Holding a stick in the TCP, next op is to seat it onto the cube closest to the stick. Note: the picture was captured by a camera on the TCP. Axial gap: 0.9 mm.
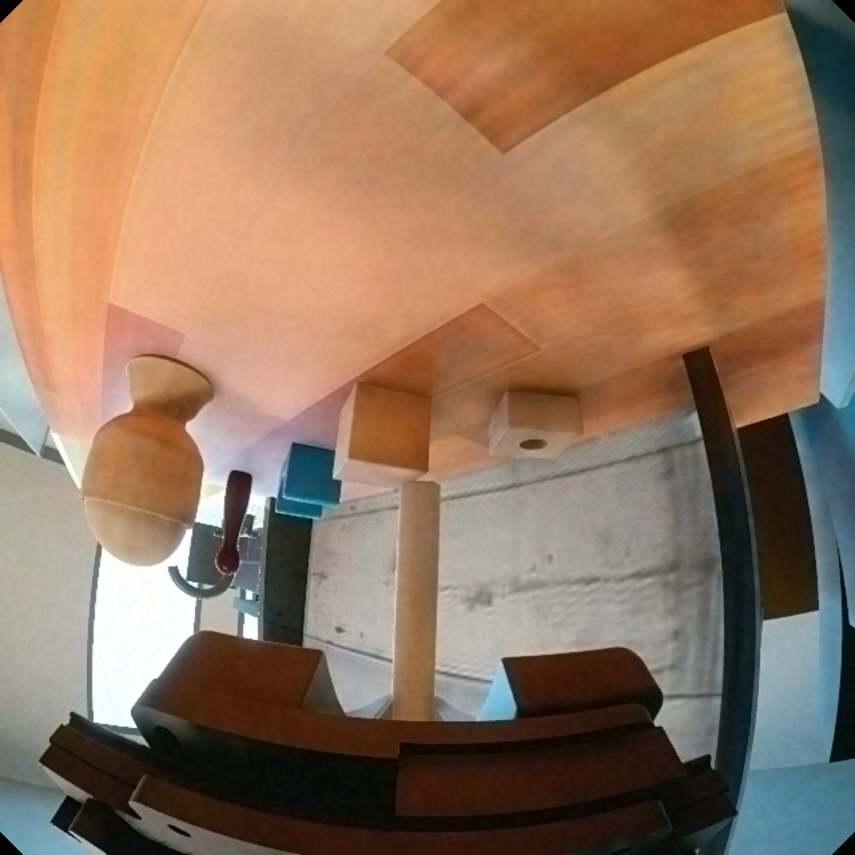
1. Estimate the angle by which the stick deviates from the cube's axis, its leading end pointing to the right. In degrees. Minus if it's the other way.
-1

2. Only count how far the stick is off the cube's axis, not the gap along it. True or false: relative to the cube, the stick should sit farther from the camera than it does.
False

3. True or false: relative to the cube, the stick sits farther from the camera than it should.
True

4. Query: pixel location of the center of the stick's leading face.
(420, 484)

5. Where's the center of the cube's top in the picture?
(377, 476)

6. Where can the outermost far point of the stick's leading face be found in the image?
(419, 488)

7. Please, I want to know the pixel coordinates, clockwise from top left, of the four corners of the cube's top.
(347, 459), (429, 473), (401, 490), (331, 479)

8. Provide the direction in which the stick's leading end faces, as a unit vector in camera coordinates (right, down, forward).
[0.02, -0.94, 0.34]

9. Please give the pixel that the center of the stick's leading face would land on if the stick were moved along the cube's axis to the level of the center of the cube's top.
(420, 482)

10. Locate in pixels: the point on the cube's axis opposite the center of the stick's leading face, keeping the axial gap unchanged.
(377, 478)
